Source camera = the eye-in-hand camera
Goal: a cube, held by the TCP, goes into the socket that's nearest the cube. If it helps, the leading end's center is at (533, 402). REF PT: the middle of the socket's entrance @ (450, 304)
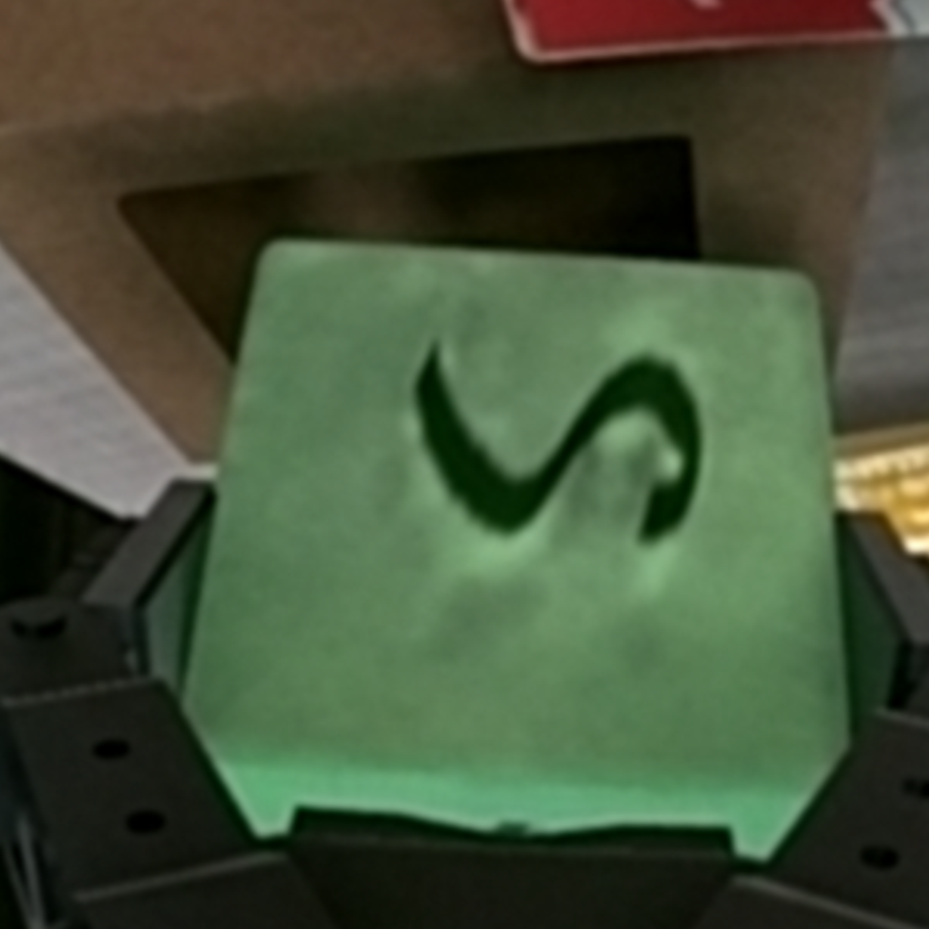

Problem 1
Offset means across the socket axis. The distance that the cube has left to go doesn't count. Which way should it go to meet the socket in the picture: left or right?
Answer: Left
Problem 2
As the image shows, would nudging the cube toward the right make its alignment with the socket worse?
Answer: Yes
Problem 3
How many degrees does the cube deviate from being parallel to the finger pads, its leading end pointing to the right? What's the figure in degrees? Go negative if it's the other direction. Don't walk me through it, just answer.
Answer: 0
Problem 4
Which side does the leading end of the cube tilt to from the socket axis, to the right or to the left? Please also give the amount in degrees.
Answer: Right, 4 degrees
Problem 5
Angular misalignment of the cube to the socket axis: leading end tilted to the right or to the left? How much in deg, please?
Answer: Right, 4 degrees
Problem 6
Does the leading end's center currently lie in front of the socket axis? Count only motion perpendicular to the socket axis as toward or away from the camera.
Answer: No
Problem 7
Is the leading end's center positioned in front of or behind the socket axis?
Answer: Behind
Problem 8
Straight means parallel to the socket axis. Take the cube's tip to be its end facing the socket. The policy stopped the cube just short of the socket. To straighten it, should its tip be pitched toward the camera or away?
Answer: Its tip should be pitched toward the camera.
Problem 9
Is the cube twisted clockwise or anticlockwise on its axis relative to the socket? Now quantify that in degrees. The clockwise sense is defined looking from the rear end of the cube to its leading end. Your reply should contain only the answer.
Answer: Clockwise, 9 degrees
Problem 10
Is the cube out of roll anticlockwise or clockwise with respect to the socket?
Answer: Clockwise
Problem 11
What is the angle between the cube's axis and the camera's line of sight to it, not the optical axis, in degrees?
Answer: 55 degrees
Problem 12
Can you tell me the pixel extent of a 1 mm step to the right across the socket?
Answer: 7.2
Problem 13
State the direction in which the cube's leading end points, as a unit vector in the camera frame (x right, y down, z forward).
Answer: [0.05, -0.82, 0.57]
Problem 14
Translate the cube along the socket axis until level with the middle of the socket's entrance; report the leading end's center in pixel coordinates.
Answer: (531, 350)
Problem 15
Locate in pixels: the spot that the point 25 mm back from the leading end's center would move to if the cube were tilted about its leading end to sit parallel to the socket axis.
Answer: (539, 566)
